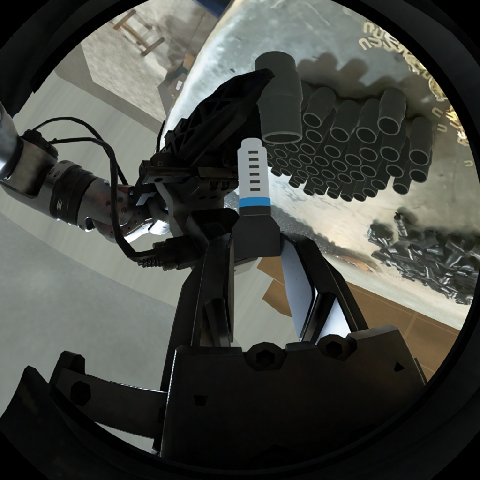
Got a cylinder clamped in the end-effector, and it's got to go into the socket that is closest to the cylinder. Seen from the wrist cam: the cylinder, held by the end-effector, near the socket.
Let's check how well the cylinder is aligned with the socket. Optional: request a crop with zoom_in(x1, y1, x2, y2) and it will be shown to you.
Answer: zoom_in(170, 90, 350, 270)
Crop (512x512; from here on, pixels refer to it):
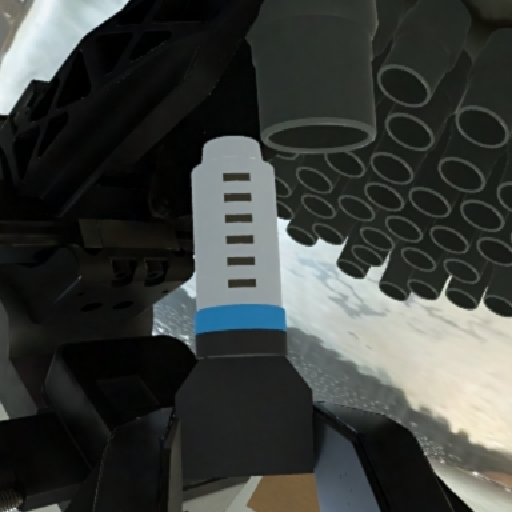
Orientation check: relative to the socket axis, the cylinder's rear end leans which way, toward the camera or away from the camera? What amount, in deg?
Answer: Toward, 7°
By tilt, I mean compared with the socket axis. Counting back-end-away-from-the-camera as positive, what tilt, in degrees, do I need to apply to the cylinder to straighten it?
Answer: 7 degrees
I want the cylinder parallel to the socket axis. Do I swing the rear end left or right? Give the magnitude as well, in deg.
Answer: Left, 1°
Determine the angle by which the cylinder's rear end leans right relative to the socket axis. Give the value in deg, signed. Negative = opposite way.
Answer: 1
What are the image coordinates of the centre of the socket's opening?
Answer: x=318, y=139
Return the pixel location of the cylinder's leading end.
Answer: x=231, y=147
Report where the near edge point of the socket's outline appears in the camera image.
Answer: x=321, y=123
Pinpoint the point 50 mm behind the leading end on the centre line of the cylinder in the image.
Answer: x=244, y=428
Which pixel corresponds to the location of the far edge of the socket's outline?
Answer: x=316, y=152
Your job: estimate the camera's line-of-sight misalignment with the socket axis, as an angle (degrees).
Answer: 73°
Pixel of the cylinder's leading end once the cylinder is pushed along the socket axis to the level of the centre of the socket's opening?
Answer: x=231, y=140
